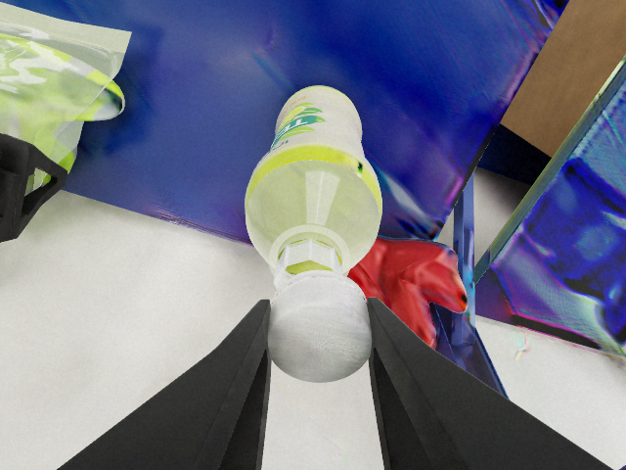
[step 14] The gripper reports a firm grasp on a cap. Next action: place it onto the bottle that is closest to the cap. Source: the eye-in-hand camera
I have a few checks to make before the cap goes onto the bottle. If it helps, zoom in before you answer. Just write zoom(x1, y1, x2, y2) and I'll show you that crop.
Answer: zoom(230, 230, 380, 380)
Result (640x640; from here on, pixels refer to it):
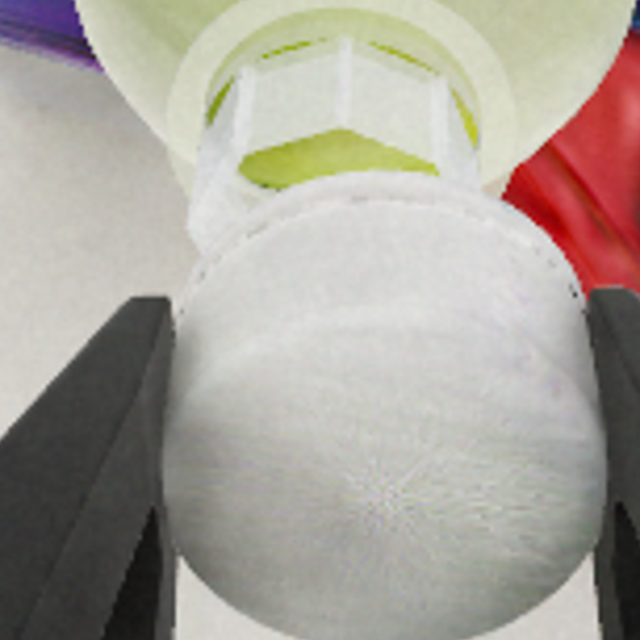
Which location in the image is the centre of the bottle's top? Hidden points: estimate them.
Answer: (337,234)
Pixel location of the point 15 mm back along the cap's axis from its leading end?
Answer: (383,489)
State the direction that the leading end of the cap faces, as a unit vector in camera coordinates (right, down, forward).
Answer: [0.01, -0.46, 0.89]
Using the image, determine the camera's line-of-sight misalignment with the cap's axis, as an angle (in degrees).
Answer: 39°
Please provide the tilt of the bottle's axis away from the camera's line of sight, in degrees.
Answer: 39°
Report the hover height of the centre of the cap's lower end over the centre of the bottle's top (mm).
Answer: 15.4 mm
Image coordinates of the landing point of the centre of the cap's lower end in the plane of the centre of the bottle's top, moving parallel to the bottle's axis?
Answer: (382,216)
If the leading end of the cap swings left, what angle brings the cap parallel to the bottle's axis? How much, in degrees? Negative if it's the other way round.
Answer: 0
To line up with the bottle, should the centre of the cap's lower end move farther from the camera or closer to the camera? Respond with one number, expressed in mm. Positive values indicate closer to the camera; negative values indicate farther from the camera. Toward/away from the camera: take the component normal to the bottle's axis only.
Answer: -2.0
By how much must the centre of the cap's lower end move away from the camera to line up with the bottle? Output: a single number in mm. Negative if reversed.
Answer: 2.0
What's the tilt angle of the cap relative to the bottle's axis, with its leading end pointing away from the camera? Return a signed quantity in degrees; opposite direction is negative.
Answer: 4
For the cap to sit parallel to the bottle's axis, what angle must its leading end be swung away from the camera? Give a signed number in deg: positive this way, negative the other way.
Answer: -4
